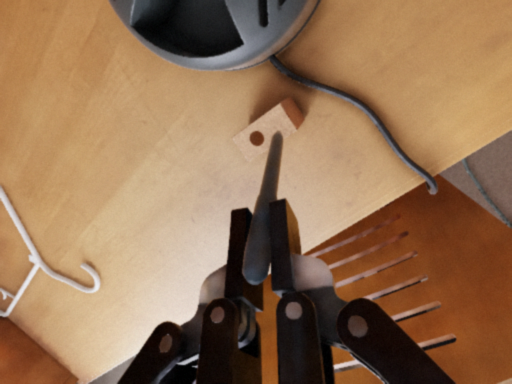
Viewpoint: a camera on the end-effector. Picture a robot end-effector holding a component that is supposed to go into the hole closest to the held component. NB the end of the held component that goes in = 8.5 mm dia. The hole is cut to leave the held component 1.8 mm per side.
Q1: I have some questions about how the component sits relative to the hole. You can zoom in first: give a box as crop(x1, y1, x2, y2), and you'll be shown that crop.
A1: crop(210, 80, 340, 210)
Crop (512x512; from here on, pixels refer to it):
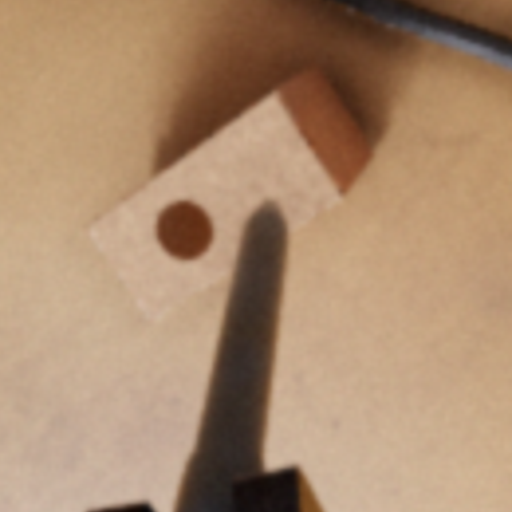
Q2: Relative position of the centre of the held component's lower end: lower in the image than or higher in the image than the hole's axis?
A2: higher
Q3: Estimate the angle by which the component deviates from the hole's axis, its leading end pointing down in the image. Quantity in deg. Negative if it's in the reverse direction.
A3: -7
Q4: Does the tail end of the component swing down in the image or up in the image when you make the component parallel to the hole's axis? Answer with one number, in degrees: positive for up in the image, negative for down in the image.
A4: +7
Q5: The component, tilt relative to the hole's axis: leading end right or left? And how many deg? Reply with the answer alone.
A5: left, 9°
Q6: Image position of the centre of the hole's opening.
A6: (184, 230)
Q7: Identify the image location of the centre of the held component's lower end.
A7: (270, 203)
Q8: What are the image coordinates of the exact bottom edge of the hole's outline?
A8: (184, 260)
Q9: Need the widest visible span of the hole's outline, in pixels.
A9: 61 px
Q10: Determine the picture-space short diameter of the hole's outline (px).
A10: 56 px
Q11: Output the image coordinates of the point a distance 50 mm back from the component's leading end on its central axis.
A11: (250, 319)
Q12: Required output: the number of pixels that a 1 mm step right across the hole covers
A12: 4.8
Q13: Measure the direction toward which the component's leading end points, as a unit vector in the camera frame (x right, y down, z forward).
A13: [0.13, -0.53, 0.84]
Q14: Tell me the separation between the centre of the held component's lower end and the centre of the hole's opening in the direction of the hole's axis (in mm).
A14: 9 mm
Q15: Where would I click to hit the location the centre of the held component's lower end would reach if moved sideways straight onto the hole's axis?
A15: (171, 241)
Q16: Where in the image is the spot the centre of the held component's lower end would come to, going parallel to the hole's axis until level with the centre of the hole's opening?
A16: (280, 193)
